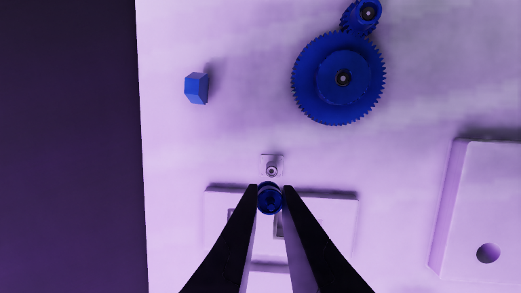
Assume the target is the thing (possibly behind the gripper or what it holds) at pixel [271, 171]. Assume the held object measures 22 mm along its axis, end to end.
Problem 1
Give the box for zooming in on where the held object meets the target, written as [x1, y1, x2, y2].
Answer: [220, 140, 320, 240]
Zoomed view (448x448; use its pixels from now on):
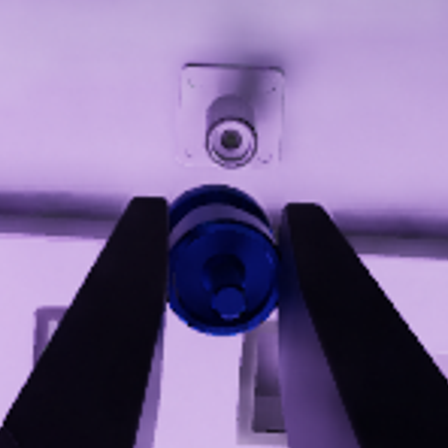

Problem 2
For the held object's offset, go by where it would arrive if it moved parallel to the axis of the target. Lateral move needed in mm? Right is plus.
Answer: 2.5 mm

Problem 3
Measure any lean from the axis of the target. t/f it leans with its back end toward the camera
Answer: true

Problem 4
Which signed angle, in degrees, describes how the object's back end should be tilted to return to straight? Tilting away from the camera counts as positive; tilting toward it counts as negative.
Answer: +5.0°

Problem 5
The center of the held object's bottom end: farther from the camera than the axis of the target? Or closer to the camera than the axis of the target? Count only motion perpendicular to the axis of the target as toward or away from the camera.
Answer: Farther

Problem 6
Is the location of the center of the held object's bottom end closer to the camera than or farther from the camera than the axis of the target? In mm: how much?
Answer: 3.3 mm farther

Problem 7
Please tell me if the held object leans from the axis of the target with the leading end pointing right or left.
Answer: Left

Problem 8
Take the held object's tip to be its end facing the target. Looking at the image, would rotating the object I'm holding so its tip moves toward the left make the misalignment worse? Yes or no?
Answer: Yes
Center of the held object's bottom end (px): [214, 238]
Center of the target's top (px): [231, 143]
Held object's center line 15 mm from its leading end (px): [224, 279]
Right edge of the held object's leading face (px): [272, 237]
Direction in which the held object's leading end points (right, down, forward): [-0.04, -0.09, 1.00]
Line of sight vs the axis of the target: 16.5°
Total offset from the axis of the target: 4.2 mm
